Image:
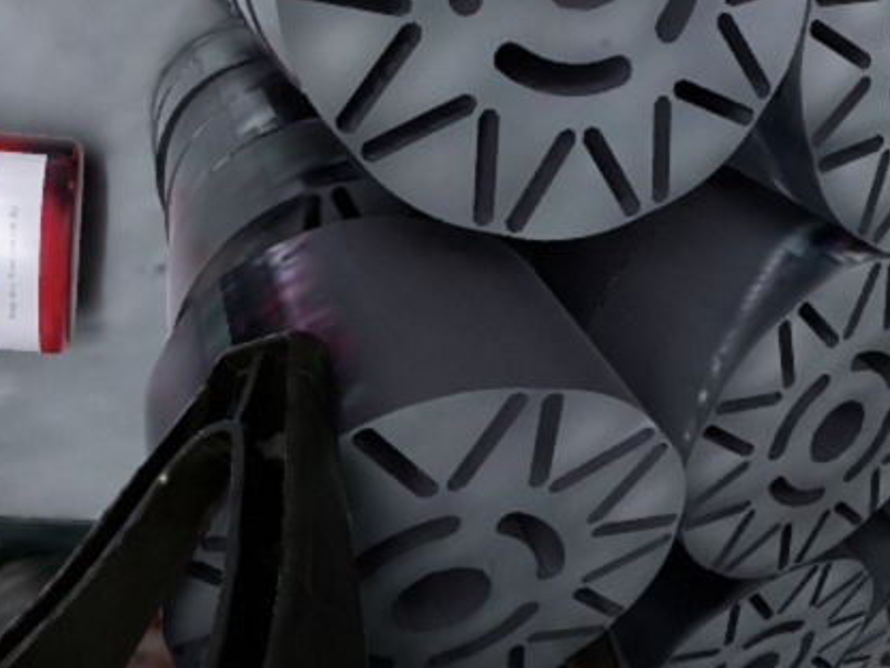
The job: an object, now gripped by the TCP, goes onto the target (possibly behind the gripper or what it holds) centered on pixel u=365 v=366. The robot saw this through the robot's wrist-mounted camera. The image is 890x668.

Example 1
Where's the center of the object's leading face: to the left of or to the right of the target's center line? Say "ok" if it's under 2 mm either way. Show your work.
Leading end at (365, 412), target at (365, 366)
Gap along the axis ≈ 17.7 mm
Pushed straight on, it lands at (345, 360)
Its miss has a component of 16.9 px left
Scale that way ≈ 5.29 px/mm
Offset = 16.9 / 5.29 = 3.2 mm
So: left
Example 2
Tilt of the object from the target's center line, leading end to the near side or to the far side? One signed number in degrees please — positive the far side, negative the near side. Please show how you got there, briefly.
Leading end at (365, 412)
30 mm back along its center line: (418, 544)
If it were straight, that would be at (412, 529)
The difference has a component of 17.3 px to the far side
At about 4.82 px/mm, that's 17.3 / 4.82 = 3.6 mm
Its tail end leans asin(3.6 / 30) = 7° that way, so its leading end points to the near side
So: -7
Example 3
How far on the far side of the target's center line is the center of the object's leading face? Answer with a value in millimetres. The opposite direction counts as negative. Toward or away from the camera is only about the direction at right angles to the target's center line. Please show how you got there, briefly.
Leading end at (365, 412), target at (365, 366)
Gap along the axis ≈ 17.7 mm
Pushed straight on, it lands at (345, 360)
Its miss has a component of 13.4 px to the near side
Scale that way ≈ 4.43 px/mm
Offset = 13.4 / 4.43 = 3.0 mm
So: -3.0
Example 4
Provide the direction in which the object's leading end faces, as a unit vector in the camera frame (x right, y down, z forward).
[-0.27, -0.49, 0.83]
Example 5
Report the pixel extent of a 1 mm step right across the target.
5.3
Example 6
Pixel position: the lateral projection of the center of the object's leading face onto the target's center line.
(388, 418)
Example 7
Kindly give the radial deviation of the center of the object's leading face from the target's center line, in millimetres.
4.4
